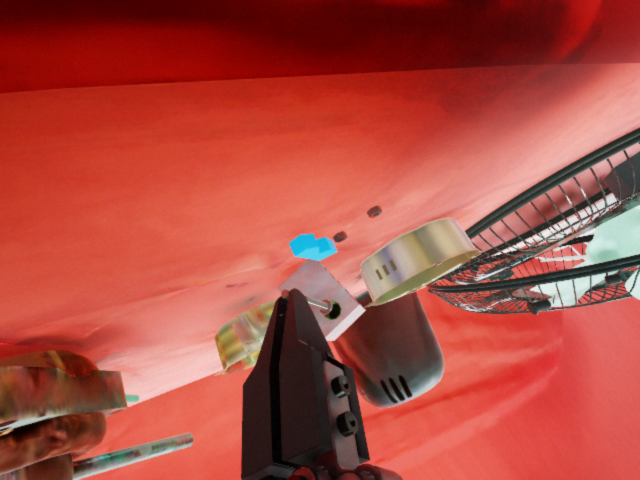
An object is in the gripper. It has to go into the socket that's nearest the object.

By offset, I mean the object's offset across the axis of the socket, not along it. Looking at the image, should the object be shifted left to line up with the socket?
Yes
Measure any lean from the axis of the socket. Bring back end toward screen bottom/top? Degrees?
Toward screen bottom, 6°
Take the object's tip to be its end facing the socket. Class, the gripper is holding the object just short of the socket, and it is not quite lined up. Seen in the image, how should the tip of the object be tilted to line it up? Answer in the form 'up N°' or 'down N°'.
up 6°
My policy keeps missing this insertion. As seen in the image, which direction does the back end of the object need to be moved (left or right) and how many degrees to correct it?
Right, 24 degrees
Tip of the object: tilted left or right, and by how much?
Right by 24°
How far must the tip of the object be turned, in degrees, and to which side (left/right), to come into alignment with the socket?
24 degrees, left
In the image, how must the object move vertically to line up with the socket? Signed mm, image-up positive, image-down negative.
+1.0 mm
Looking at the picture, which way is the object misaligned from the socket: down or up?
Down
